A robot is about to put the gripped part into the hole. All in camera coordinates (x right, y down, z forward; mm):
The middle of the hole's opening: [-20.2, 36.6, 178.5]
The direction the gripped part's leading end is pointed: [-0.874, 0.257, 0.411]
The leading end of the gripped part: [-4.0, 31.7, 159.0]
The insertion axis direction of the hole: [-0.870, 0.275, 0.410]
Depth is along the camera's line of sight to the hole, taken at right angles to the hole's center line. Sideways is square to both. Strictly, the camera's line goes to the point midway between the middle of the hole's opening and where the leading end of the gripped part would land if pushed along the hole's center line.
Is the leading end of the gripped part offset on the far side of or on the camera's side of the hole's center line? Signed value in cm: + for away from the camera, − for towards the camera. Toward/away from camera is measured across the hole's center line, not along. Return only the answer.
-1.07

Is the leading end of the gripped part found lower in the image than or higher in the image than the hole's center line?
Lower

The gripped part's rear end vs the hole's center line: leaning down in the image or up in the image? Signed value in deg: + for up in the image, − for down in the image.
-1

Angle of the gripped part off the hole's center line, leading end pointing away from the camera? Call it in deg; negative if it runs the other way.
0
